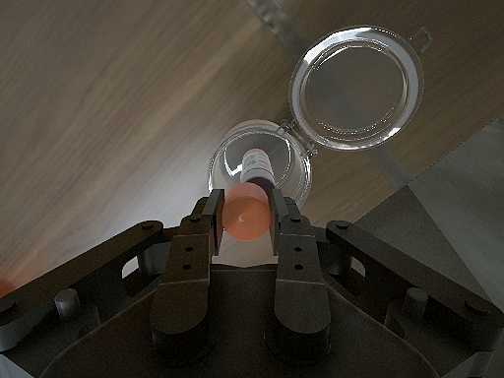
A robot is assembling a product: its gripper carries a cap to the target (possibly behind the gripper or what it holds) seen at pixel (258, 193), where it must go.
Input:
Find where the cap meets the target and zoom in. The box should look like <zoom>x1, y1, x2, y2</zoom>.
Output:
<zoom>180, 150, 290, 260</zoom>
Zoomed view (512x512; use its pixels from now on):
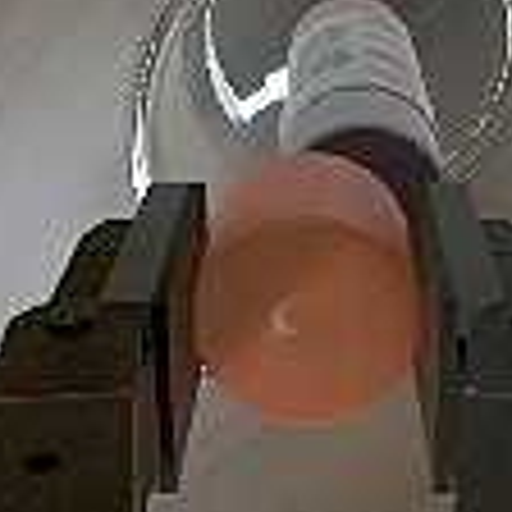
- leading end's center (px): [309, 248]
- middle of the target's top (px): [364, 205]
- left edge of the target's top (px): [276, 207]
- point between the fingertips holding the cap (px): [308, 274]
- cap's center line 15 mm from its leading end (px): [307, 293]
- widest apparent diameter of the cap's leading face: 201 px
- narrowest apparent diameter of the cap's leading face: 186 px
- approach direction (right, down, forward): [-0.01, -0.32, 0.95]
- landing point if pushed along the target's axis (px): [310, 218]
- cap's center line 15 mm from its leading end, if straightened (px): [307, 293]

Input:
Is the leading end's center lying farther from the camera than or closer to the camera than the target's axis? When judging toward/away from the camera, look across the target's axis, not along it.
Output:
farther

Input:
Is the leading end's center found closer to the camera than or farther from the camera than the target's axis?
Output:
farther

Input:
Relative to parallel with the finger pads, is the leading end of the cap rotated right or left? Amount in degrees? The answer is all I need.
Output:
0°

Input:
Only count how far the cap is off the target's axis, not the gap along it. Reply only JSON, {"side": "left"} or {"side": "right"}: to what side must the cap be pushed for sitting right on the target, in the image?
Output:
{"side": "right"}

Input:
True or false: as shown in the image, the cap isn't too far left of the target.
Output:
False
